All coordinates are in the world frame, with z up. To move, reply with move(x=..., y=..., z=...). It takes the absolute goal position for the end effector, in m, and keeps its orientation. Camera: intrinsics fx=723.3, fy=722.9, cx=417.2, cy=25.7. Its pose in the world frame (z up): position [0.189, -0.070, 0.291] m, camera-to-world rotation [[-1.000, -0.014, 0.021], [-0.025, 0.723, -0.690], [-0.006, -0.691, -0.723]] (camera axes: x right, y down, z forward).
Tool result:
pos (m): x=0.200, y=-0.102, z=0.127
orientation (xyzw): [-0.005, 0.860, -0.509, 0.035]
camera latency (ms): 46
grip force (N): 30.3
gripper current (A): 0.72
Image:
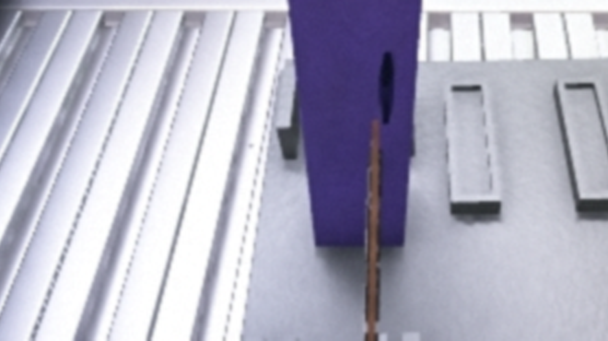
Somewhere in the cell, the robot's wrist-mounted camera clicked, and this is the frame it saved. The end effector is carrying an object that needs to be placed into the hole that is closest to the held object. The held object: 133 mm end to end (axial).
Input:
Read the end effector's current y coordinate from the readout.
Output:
-0.102 m

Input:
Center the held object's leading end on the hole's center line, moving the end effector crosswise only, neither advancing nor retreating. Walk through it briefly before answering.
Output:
Now at x=0.200, y=-0.102, z=0.127
Move by x=-0.002, y=0.000, z=-0.003
x: 0.200 - 0.002 = 0.198
y: -0.102 + 0.000 = -0.102
z: 0.127 - 0.003 = 0.124
=> move(x=0.198, y=-0.102, z=0.124)
